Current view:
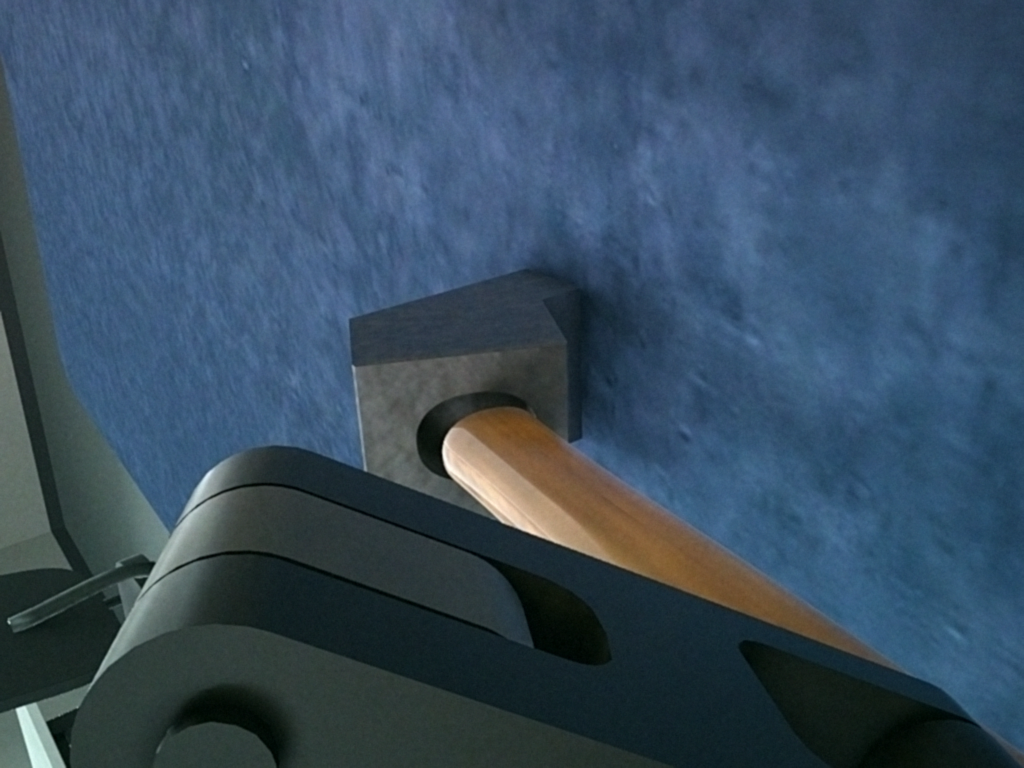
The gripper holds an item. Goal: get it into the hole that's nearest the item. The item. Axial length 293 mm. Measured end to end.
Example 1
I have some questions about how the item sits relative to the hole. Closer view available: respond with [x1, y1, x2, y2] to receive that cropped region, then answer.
[330, 368, 730, 768]
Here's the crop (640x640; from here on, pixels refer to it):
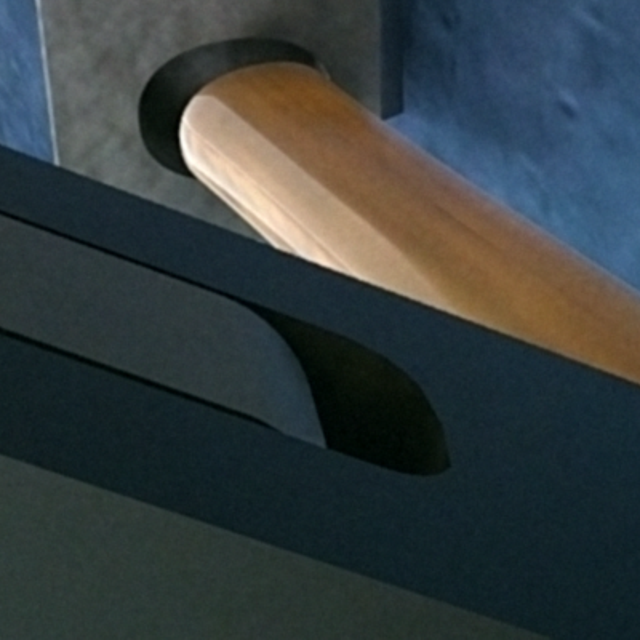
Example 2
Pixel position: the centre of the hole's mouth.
(236, 109)
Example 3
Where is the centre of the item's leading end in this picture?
(257, 122)
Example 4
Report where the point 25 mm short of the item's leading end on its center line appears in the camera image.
(312, 168)
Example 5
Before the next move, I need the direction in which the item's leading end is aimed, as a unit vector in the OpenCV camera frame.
[-0.34, -0.22, 0.91]
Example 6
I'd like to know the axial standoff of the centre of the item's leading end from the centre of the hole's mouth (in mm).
5.3
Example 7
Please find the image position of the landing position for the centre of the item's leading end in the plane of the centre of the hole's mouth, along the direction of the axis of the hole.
(252, 107)
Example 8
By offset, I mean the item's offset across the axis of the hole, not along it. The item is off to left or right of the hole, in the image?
Right
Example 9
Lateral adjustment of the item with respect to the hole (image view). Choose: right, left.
Left
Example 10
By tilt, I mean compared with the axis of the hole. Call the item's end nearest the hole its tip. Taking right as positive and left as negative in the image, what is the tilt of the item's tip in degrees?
-13°
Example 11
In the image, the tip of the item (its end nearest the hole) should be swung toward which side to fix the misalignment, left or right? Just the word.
right
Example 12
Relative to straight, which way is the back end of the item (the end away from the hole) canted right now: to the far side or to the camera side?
Camera side
